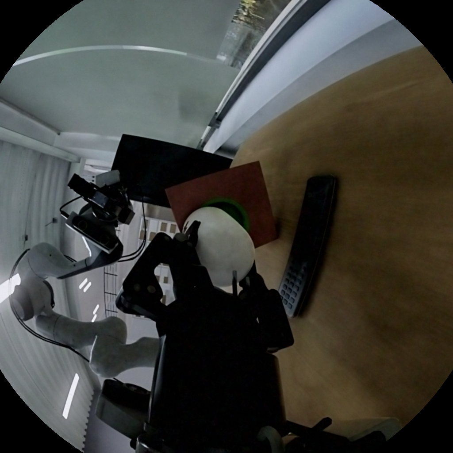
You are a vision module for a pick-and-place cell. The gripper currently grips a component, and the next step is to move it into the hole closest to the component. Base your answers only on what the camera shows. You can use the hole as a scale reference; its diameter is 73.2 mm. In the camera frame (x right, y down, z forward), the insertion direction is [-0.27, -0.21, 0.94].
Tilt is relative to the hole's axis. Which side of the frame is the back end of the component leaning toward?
Left
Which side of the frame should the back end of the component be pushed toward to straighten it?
Right
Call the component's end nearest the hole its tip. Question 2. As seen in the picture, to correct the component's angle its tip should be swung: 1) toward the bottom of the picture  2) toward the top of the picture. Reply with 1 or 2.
1
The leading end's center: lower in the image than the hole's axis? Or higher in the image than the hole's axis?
Lower
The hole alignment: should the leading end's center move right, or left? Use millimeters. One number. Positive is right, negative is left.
19
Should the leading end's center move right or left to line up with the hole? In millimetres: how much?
19 mm right
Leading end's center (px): (208, 232)
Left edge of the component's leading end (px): (182, 233)
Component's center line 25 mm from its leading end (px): (211, 238)
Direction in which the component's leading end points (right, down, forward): [-0.23, -0.25, 0.94]
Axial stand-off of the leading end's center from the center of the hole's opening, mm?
Can't tell exactly at this size: probably 0 to 25 mm. A closer look would settle it.
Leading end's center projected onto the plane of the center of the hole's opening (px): (208, 231)
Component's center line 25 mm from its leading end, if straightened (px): (212, 237)
